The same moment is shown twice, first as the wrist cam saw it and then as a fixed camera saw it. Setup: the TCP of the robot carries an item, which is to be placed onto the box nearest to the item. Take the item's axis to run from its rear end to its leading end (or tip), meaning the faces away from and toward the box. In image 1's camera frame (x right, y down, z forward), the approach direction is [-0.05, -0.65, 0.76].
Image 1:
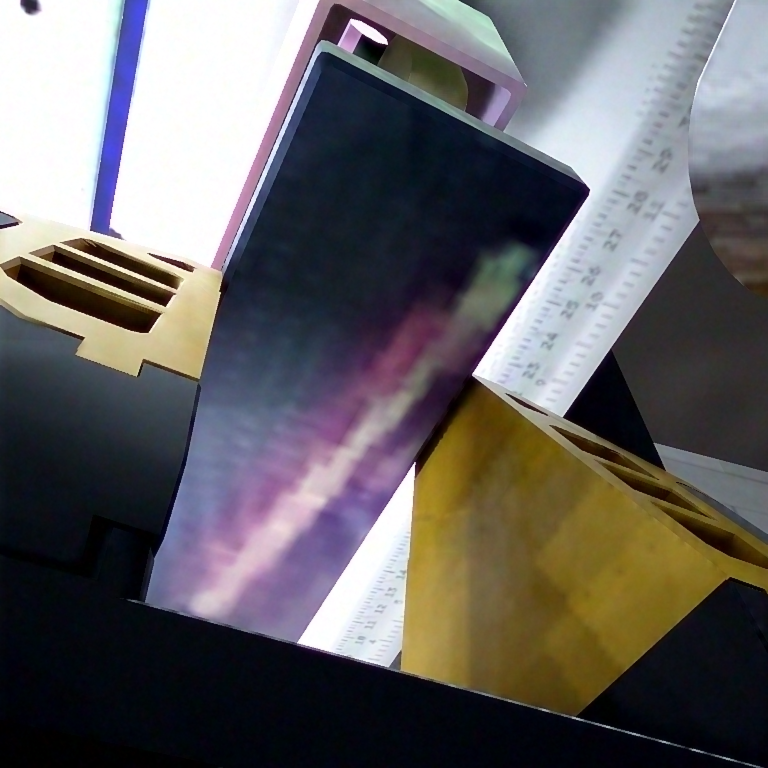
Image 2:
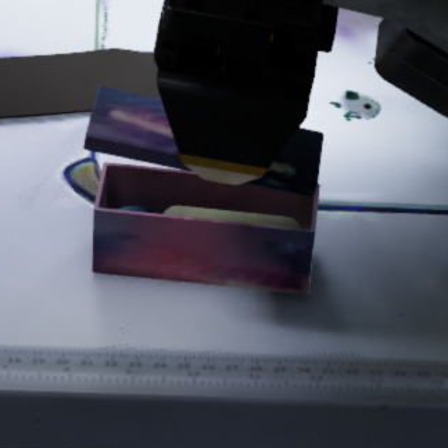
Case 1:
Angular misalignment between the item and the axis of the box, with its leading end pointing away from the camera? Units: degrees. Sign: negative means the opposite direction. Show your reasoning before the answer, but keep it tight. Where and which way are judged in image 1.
Leading end at (298, 405)
10 mm back along its center line: (297, 445)
If it were straight, that would be at (296, 451)
The difference has a component of 6.2 px nearer to the camera
At about 5.0 px/mm, that's 6.2 / 5.0 = 1.2 mm
Its rear end leans asin(1.2 / 10) = 7° that way, so its leading end points further from the camera
Answer: 7
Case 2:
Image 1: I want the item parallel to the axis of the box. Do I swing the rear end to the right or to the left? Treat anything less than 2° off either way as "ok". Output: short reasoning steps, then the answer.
Leading end at (298, 405)
10 mm back along its center line: (297, 445)
If it were straight, that would be at (296, 451)
The difference has a component of 0.6 px to the right
At about 7.09 px/mm, that's 0.6 / 7.09 = 0.1 mm
Its rear end leans asin(0.1 / 10) = 1° that way, so its leading end points to the left
Answer: ok
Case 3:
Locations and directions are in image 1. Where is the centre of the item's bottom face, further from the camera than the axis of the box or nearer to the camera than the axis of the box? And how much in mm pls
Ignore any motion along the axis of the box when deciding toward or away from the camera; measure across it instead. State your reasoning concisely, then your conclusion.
Image 1: leading end at (298, 405), box at (305, 291)
Image 2: leading end at (203, 147), box at (207, 197)
Let g be the gap along the axis, d the offset away from image 1's camera, and s the offset to the right in image 1
s ≈ -0.3 mm
In image 1 it looks 17.2 mm out along the axis: 0.55 g + 0.83 d = 17.2
In image 2 it looks 20.6 mm out along the axis: 0.78 g - 0.18 d - 0.6 s = 20.6
Solving: g = 26.9 mm, d = 2.9 mm
Answer: 2.9 mm further
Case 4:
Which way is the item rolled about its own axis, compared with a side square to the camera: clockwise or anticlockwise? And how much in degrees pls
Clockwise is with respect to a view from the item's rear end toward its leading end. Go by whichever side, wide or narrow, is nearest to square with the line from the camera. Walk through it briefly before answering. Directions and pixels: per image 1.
Across its leading end, its midline runs from (182, 363) to (404, 443)
Square to the camera, that would run from (175, 401) to (417, 408)
So it's rolled about 22° clockwise
Answer: 22° clockwise
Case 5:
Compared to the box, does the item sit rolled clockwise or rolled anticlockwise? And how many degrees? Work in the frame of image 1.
1° clockwise
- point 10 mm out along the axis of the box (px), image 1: (304, 324)
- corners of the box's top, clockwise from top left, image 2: (104, 162), (318, 184), (313, 232), (93, 209)
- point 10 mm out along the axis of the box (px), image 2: (208, 178)
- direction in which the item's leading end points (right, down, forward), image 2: [-0.20, 0.77, 0.61]
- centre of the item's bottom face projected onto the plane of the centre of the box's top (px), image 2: (200, 197)
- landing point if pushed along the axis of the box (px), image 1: (303, 304)
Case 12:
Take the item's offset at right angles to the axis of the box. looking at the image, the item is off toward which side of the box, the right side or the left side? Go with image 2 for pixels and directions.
the left side
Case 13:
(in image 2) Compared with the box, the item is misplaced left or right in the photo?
Left
